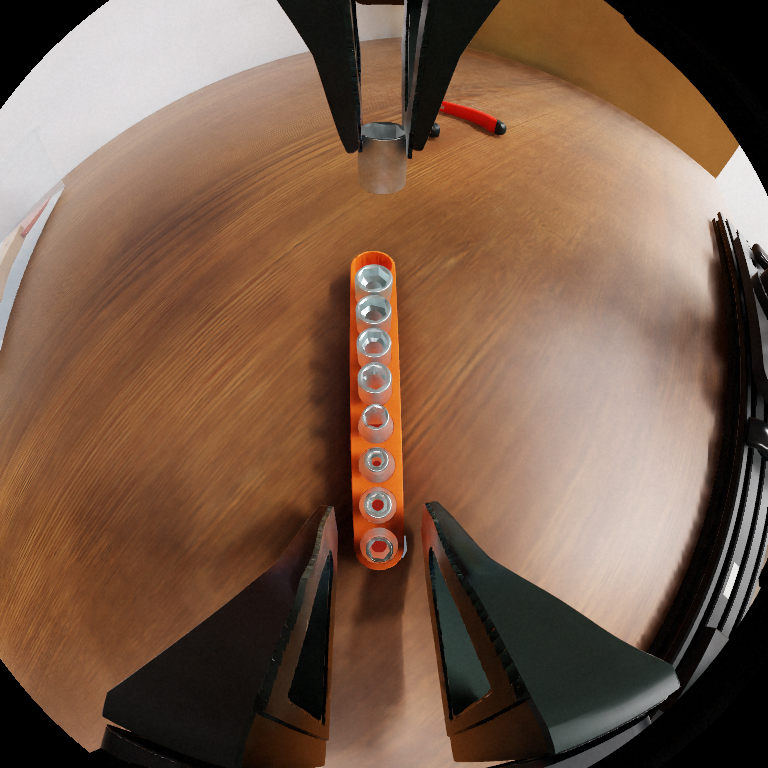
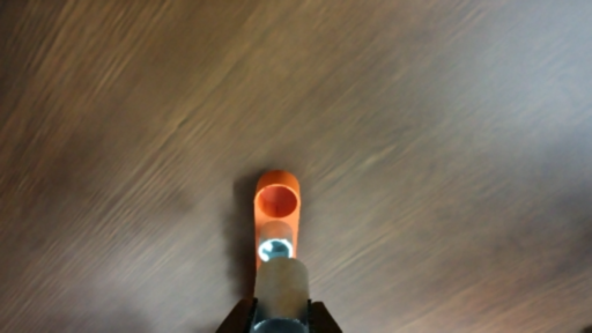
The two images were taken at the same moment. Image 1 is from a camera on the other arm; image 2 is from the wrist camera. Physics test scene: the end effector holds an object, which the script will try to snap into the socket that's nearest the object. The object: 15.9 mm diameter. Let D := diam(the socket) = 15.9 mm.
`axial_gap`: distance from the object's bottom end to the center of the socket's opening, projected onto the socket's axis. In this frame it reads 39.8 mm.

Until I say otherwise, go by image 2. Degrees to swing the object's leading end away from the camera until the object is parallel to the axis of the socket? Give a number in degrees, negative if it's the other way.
0

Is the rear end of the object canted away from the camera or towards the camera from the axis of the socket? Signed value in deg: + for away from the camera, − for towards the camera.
0

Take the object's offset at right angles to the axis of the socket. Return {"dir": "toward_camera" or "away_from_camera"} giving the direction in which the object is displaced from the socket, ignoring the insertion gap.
{"dir": "toward_camera"}

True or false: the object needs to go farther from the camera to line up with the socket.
True
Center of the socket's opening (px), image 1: [372, 265]
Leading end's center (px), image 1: [381, 182]
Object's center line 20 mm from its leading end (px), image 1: [383, 131]
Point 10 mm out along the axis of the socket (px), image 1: [372, 248]
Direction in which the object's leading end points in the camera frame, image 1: [-0.03, 0.37, 0.93]
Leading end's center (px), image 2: [282, 273]
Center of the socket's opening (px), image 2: [277, 202]
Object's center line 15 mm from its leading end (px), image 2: [281, 317]
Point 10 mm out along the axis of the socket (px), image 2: [276, 217]
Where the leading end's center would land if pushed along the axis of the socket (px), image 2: [284, 197]
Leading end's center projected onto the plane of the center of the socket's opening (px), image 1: [379, 260]
